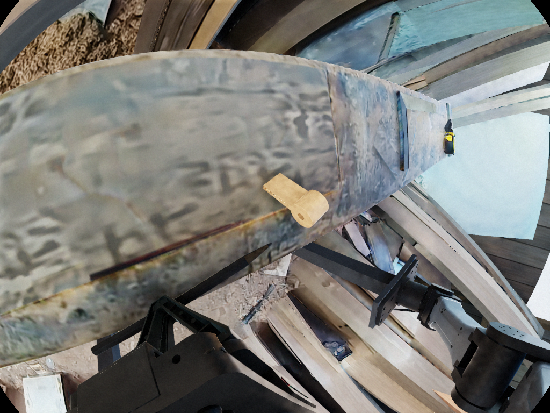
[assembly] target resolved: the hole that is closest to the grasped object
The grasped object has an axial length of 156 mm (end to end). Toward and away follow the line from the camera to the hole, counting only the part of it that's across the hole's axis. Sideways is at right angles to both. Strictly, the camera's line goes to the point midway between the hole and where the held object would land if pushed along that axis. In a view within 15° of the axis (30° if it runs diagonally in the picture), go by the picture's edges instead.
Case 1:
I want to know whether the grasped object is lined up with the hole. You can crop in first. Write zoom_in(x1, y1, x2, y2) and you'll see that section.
zoom_in(230, 200, 330, 300)
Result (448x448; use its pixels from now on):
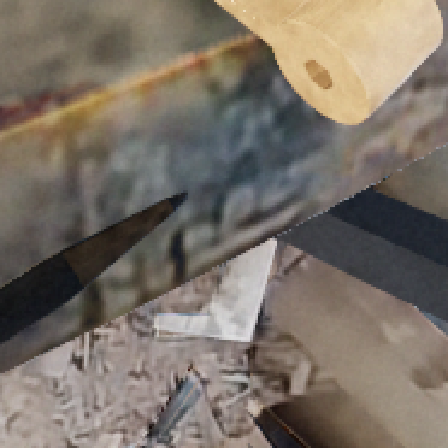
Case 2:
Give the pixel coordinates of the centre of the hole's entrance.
[319, 75]
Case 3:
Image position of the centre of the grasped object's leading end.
[187, 193]
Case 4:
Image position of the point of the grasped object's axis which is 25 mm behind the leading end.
[42, 288]
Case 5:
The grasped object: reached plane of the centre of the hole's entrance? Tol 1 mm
No
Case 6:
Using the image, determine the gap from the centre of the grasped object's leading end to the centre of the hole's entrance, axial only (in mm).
29.1 mm
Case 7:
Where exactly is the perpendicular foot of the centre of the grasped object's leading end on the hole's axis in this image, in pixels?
[188, 195]
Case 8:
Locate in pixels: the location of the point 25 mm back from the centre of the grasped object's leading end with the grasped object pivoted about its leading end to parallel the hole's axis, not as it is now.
[59, 307]
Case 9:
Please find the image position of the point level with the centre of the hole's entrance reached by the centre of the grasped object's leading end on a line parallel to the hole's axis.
[318, 72]
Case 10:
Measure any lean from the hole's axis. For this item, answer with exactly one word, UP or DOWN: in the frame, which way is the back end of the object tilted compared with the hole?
UP
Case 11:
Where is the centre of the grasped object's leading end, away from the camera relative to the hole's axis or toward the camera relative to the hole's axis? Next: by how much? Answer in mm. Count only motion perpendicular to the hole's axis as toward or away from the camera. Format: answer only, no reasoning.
Toward, 0.3 mm
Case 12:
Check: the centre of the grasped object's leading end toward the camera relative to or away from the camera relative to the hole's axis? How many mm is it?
Toward, 0.3 mm
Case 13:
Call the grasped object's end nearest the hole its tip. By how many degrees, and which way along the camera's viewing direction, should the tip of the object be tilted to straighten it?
6° away from the camera
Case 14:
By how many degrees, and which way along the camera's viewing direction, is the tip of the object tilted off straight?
6° toward the camera
